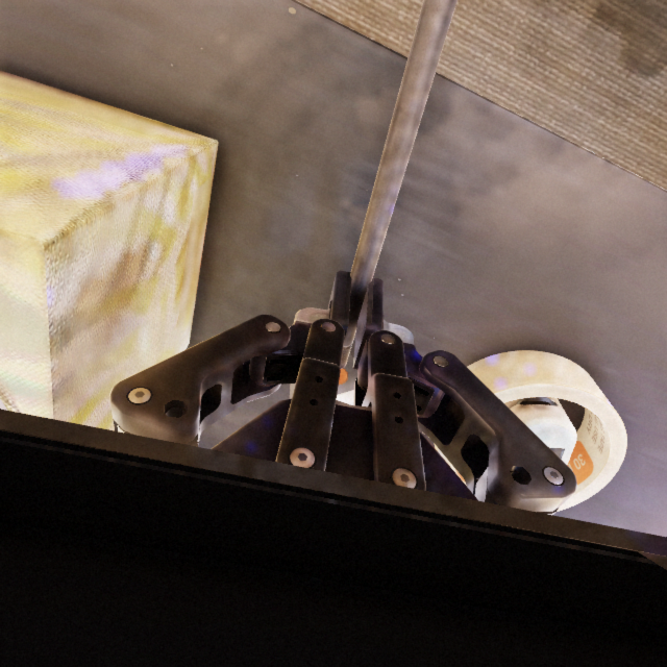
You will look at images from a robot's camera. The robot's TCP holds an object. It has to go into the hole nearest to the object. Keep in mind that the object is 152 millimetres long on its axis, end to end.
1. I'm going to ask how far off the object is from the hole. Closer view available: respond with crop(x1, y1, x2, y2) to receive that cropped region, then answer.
crop(290, 300, 400, 410)
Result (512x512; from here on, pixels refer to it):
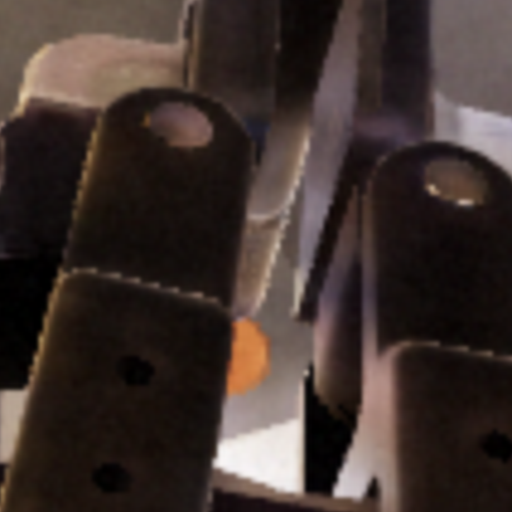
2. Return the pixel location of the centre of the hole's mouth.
(202, 346)
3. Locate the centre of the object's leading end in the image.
(216, 295)
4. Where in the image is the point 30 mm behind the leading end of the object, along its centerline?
(280, 70)
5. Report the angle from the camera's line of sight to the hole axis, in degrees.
42.2°
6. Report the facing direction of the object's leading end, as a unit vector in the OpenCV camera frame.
[-0.20, 0.74, 0.64]
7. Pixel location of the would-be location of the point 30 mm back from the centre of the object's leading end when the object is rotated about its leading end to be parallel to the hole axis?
(250, 75)
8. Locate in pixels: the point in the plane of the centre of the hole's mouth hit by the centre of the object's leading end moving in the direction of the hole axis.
(213, 313)
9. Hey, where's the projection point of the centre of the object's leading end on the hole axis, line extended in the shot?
(205, 329)
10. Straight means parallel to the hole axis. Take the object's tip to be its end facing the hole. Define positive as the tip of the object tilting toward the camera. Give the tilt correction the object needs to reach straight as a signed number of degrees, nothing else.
-2.9
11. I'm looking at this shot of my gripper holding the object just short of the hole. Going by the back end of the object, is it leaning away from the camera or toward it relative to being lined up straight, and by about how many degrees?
Away from the camera, 2.9°
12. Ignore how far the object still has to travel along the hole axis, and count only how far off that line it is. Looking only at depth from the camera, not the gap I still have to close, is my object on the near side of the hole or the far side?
It's on the far side.
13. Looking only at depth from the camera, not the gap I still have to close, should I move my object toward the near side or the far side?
Toward the near side.
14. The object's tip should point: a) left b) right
b
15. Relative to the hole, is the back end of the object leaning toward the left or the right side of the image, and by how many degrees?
Toward the right side, 5.3 degrees
